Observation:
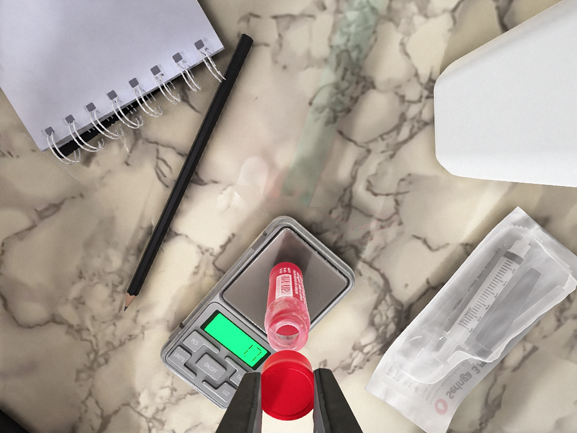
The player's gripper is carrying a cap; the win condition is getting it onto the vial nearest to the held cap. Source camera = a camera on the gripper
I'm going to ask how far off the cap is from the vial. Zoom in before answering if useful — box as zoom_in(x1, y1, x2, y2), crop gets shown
zoom_in(210, 300, 330, 420)
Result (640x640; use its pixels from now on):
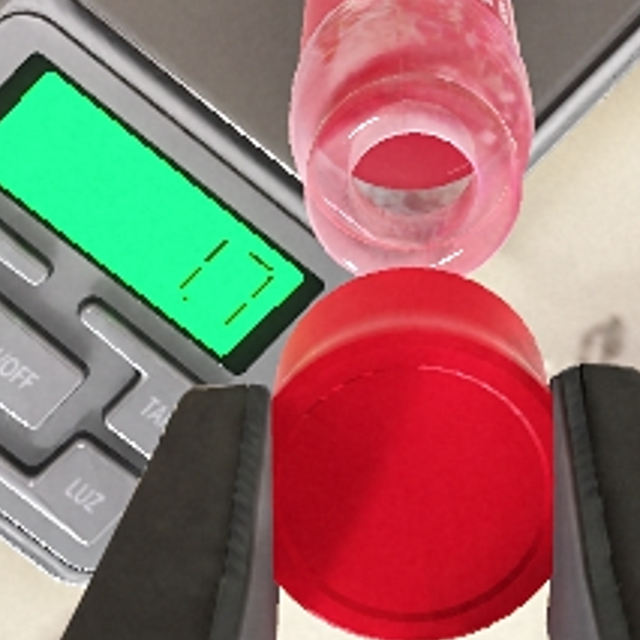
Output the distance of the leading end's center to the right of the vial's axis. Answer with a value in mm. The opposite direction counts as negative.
-0.5
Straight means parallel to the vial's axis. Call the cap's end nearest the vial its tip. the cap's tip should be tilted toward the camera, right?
yes
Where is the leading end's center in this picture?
[411, 391]
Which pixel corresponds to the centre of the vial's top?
[413, 196]
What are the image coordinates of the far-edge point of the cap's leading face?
[414, 516]
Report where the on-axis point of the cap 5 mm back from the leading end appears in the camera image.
[411, 446]
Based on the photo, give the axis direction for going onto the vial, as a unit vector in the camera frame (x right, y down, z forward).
[-0.02, -0.18, 0.98]
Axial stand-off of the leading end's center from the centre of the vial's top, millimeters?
20.7 mm
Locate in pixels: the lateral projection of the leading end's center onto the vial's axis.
[419, 393]
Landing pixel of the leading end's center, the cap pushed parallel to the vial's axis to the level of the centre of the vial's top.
[406, 194]
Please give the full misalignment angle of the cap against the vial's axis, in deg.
3
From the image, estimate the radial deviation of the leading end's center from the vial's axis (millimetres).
0.5
